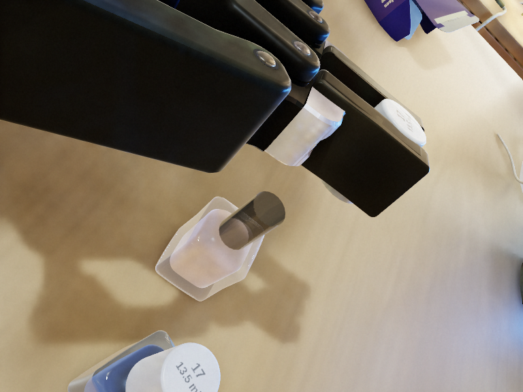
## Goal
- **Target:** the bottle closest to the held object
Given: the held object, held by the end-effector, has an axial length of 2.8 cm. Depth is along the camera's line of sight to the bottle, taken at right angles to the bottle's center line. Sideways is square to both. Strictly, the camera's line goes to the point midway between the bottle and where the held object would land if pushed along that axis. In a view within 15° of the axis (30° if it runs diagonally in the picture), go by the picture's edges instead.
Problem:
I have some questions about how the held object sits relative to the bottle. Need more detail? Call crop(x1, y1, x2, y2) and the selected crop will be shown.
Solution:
crop(190, 90, 440, 340)
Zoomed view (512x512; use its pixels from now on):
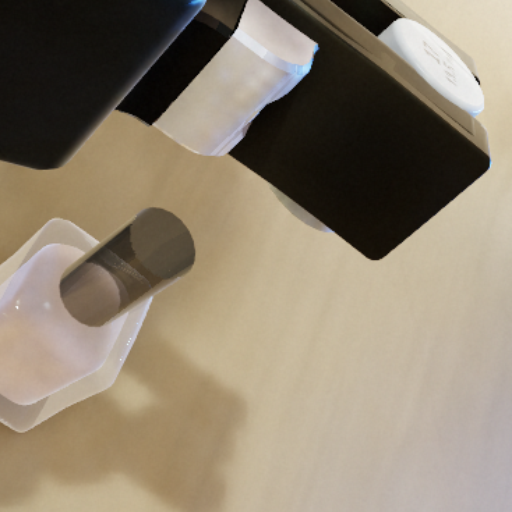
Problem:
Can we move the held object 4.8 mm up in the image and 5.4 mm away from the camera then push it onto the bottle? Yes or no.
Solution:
No. That move goes the wrong way. Tilt the held object's rear end 8° down in the image and 13° toward the camera, pivoting on its leading end. Move the held object 4.8 mm up in the image and 5.4 mm toward the camera. Then push it straight on.
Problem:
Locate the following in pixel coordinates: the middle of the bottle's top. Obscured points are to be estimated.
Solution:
[163, 242]
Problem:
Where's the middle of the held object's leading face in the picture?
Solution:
[302, 186]
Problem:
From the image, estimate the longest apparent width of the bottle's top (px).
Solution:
79
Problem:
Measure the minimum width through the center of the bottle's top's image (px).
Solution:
58
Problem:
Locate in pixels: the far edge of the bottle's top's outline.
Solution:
[187, 226]
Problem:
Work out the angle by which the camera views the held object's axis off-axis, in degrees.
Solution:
64
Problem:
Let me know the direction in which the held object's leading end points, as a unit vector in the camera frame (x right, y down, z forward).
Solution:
[-0.58, 0.58, 0.57]
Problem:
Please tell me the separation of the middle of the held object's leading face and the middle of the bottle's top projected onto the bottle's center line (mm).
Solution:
26.7
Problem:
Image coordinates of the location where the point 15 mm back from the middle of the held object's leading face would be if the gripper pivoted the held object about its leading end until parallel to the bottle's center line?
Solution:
[373, 140]
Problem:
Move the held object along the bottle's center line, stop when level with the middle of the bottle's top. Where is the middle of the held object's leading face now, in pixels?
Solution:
[199, 253]
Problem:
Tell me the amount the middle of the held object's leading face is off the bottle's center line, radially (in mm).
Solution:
7.2
